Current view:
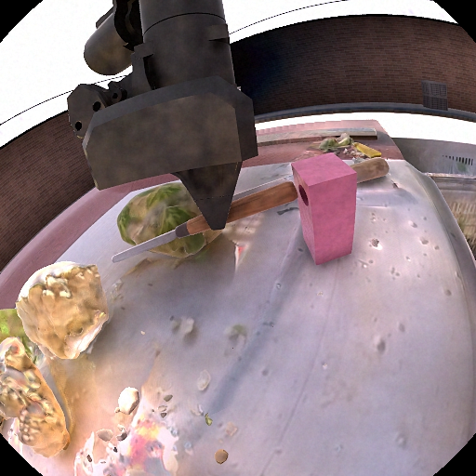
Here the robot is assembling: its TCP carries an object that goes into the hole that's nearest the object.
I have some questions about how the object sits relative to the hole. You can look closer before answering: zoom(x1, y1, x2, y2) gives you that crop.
zoom(210, 120, 340, 250)
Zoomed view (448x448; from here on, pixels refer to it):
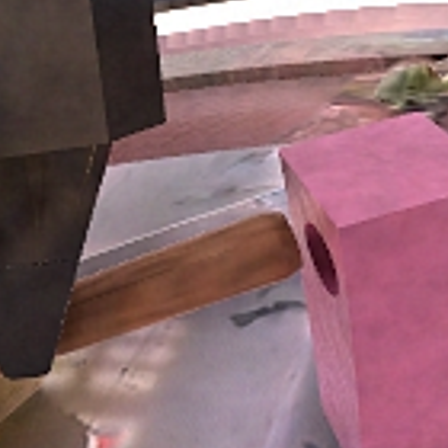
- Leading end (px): (294, 237)
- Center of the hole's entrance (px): (321, 258)
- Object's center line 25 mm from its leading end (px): (196, 272)
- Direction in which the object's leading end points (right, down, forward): [0.93, -0.32, -0.18]
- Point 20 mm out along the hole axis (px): (237, 284)
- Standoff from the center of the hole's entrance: 2.5 mm
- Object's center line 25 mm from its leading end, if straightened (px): (195, 268)
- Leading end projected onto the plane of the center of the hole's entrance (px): (304, 235)

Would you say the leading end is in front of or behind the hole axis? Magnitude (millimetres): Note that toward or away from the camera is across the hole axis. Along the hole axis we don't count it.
Hard to tell from this view: probably between 1.0 mm behind and 16.0 mm behind. A closer look or another angle would help.

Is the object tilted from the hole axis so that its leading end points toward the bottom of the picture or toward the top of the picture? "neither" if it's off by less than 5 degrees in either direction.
neither

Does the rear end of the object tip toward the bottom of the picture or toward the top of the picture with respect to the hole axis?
Down

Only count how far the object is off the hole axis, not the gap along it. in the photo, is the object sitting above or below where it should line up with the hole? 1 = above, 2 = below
1
